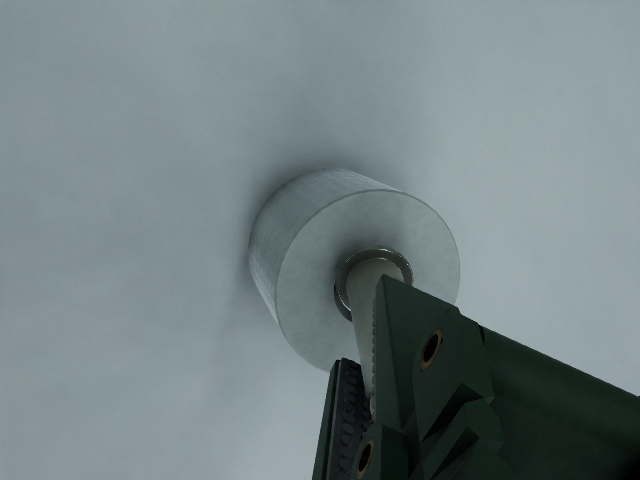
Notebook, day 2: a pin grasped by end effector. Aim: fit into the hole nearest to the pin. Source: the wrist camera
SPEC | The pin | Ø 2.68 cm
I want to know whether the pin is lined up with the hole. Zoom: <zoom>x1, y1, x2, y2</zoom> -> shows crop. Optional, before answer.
<zoom>280, 180, 450, 350</zoom>
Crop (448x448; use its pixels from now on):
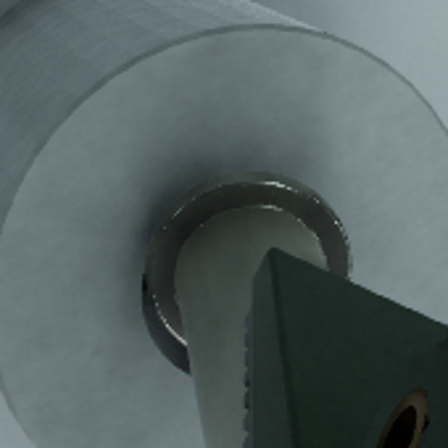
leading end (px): [246, 262]
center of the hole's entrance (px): [243, 284]
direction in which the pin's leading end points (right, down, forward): [-0.04, -0.39, 0.92]
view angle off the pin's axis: 28 deg
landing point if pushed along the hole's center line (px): [230, 249]
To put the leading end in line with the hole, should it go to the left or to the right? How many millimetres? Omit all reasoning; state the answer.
right, 1.9 mm
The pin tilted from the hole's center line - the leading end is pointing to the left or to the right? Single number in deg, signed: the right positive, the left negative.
14
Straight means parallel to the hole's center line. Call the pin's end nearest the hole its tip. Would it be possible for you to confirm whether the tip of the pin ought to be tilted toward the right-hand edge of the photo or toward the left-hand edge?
It ought to be tilted toward the left-hand edge.
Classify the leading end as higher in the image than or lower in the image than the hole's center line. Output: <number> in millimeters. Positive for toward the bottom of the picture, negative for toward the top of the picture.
-5.2
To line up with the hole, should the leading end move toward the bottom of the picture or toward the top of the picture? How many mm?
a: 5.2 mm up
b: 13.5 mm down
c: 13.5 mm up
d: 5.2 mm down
d
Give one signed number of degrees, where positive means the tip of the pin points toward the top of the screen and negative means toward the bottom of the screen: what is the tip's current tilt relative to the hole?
8
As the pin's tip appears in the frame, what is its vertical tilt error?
Tip tilted up
